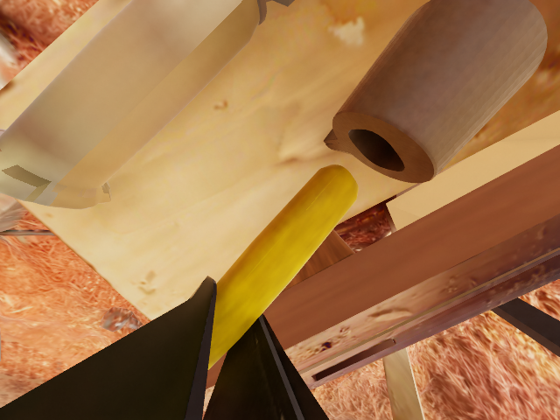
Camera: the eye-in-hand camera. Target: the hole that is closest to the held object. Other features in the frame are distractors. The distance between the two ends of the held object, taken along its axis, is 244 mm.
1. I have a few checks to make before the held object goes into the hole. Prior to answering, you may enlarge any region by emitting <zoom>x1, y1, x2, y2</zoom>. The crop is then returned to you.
<zoom>250, 100, 470, 320</zoom>
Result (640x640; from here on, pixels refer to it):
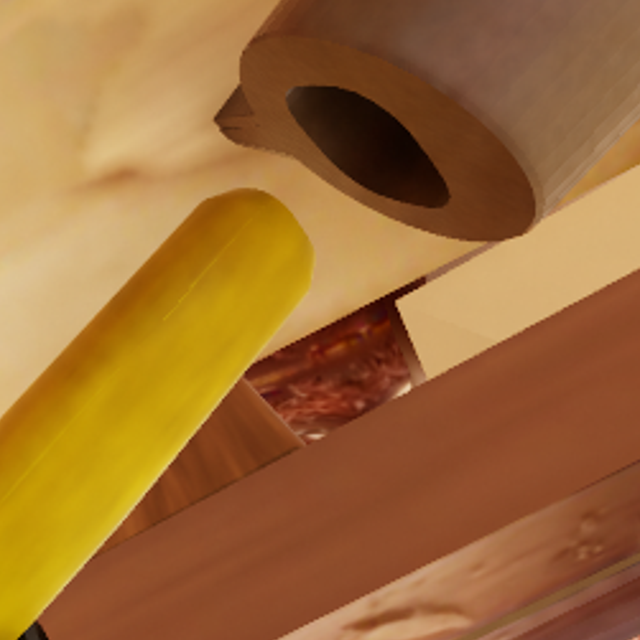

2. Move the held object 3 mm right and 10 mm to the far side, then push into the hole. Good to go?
Not yet. That move goes the wrong way. Tilt the held object's tail end 15 deg to the far side, pivoting on its leading end. Shift the held object 3 mm right and 10 mm to the near side. Then push it straight in.

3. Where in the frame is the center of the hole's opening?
(363, 149)

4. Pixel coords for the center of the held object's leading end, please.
(275, 222)

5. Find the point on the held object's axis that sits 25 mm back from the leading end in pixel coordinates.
(178, 334)

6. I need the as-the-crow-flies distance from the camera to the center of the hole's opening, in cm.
8.1 cm

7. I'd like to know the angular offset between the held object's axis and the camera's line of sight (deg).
64

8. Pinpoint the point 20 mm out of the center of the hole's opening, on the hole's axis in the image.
(267, 263)

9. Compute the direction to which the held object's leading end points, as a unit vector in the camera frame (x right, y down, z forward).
[0.66, -0.75, 0.06]

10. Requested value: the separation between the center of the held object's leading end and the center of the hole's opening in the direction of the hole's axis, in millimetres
13

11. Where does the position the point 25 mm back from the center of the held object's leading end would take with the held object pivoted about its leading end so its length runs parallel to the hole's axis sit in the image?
(180, 337)

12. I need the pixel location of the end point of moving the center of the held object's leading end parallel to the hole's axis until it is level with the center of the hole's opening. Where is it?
(329, 158)
